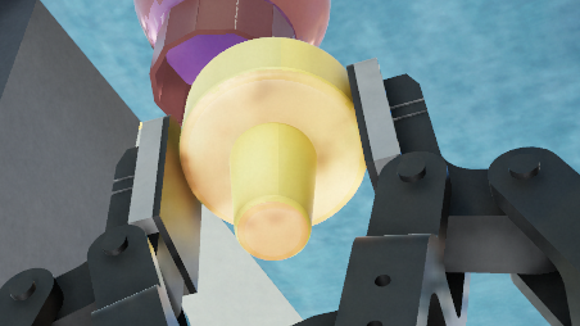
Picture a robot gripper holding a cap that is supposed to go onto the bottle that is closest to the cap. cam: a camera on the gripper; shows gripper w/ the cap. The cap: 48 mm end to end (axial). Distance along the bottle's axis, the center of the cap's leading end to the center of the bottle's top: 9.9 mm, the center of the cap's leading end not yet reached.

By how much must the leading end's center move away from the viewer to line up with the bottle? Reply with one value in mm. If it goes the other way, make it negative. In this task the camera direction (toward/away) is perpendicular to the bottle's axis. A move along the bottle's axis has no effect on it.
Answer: 1.0
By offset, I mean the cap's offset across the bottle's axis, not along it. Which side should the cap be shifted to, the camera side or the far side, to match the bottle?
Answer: The far side, 1.0 mm.
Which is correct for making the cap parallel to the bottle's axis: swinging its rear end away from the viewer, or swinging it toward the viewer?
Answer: Away
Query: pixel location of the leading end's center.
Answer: (273, 116)
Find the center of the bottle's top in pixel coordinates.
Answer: (221, 86)
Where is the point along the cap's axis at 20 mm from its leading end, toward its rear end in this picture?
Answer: (273, 159)
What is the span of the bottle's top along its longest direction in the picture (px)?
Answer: 144 px
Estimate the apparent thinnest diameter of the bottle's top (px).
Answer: 109 px
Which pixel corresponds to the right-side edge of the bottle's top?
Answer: (294, 93)
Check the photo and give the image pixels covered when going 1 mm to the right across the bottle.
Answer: 4.2
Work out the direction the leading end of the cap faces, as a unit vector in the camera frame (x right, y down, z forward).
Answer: [0.07, -0.49, 0.87]
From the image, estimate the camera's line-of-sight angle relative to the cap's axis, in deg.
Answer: 27°
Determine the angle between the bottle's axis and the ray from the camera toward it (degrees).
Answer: 41°
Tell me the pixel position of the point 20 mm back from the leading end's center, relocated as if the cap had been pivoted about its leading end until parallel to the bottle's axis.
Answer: (270, 178)
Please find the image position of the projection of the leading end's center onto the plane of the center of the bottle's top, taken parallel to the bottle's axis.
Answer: (275, 88)
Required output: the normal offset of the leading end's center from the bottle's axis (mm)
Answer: 12.8 mm
